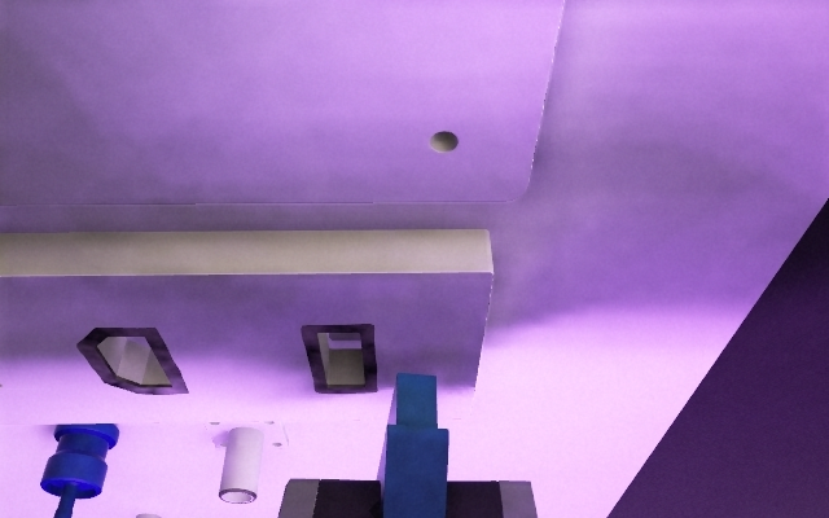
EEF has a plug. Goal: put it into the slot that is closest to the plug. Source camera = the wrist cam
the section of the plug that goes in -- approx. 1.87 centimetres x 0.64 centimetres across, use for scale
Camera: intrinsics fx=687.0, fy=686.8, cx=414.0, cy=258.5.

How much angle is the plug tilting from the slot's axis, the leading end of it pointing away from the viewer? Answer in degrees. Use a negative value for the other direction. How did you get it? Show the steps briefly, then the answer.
If it were straight, the plug would be seen about 64° from end-on
It's seen about 56° from end-on
Its back end leans 64 - 56 = 8° toward the viewer, so its leading end points away from the viewer
=> 8
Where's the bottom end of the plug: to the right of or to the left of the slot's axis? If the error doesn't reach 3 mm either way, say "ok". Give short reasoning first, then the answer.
Leading end at (409, 407), slot at (342, 362)
Gap along the axis ≈ 8.9 mm
Pushed straight in, it lands at (408, 361)
Its miss has a component of 66.1 px to the right
Scale that way ≈ 5.61 px/mm
Offset = 66.1 / 5.61 = 11.8 mm
=> right
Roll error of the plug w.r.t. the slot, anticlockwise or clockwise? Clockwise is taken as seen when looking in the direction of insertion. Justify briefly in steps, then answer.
Across its leading end, its midline runs from (390, 405) to (427, 408)
Matched to the slot, that would run from (390, 407) to (427, 407)
So it's rolled about 8° clockwise
=> clockwise
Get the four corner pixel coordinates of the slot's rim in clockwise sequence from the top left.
(315, 332), (360, 332), (365, 387), (326, 388)
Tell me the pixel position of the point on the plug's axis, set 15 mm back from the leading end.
(408, 488)
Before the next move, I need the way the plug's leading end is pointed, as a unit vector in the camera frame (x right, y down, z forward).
[0.00, -0.69, 0.73]
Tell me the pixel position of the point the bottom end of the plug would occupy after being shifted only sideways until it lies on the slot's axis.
(339, 407)
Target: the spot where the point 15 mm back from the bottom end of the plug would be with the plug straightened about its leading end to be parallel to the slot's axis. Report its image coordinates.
(410, 494)
